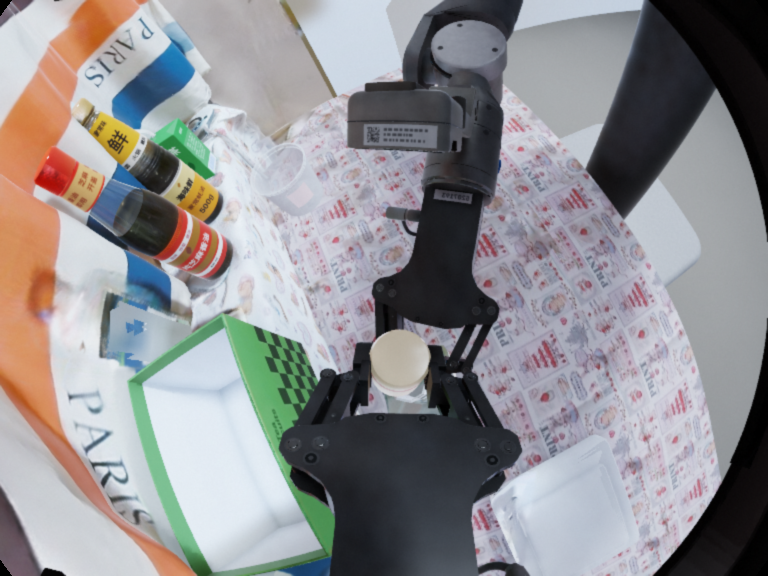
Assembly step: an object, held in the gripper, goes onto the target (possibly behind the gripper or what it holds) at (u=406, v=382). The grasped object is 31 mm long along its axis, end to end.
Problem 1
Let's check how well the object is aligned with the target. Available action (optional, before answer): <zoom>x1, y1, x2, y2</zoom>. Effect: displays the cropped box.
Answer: <zoom>340, 310, 440, 410</zoom>
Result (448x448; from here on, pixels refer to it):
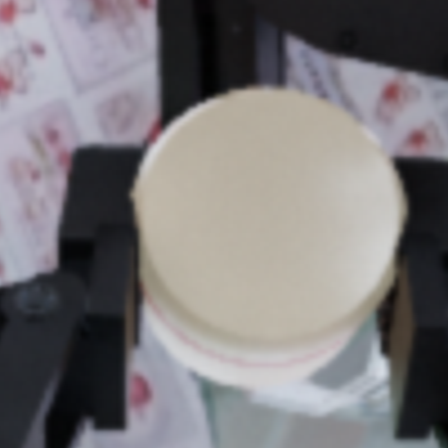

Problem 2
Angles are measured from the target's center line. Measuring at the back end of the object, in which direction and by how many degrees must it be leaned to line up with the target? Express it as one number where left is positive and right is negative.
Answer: +15°

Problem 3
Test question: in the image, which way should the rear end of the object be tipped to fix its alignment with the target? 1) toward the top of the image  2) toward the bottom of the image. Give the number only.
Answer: 2

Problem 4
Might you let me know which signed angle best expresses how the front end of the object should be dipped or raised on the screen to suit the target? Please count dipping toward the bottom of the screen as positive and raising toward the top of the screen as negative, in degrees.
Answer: -11°

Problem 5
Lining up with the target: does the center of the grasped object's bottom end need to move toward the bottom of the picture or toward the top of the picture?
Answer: down

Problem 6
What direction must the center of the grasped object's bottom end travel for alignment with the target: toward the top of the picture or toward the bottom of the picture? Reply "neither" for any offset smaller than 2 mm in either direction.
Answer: down

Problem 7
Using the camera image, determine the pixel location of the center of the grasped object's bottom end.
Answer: [254, 273]

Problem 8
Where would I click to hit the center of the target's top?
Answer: [300, 325]

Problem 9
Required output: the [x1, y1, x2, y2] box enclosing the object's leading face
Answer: [138, 163, 369, 387]

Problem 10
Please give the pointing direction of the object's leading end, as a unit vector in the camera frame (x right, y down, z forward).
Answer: [-0.02, 0.45, 0.89]

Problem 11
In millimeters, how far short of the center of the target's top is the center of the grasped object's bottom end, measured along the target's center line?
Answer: Unclear when looking along the axis: about 0 to 17 mm. A look from the side would help.

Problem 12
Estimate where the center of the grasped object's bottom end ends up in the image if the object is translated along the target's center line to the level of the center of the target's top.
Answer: [263, 274]

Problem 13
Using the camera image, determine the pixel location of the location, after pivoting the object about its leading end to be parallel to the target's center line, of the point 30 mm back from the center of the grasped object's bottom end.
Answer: [195, 266]
